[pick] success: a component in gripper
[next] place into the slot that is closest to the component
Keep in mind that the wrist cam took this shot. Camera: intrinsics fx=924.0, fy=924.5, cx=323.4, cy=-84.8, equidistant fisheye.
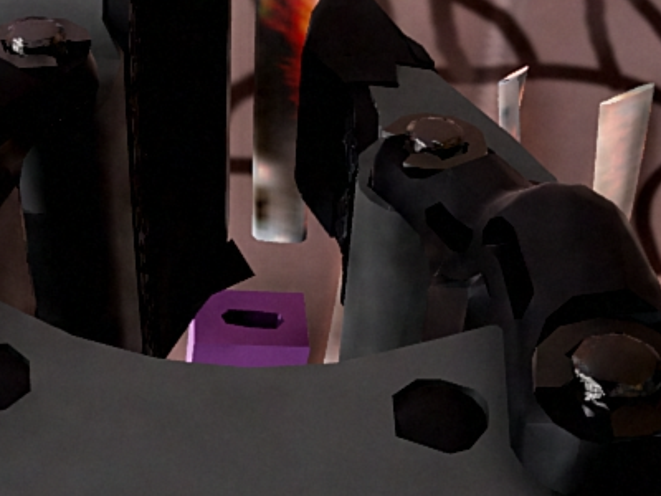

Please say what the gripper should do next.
Tilt the component's tail end 6.0 degrees right and 5.7 degrees closer to the camera, pivoting on its leading end. Move the component 1.8 mm left and 10.4 mm closer to the camera. Then slide it straight in.

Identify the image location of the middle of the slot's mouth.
(252, 318)

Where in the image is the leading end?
(279, 238)

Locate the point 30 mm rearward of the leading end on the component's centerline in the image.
(287, 77)

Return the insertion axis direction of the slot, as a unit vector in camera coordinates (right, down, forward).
[-0.16, 0.89, 0.44]

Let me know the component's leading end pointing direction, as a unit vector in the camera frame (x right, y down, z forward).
[-0.06, 0.94, 0.34]

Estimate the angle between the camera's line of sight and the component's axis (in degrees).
49.9 degrees

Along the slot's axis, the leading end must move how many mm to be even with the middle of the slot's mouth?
8.6 mm

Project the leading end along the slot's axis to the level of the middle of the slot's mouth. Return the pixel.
(272, 273)

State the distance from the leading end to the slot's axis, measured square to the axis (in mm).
10.5 mm
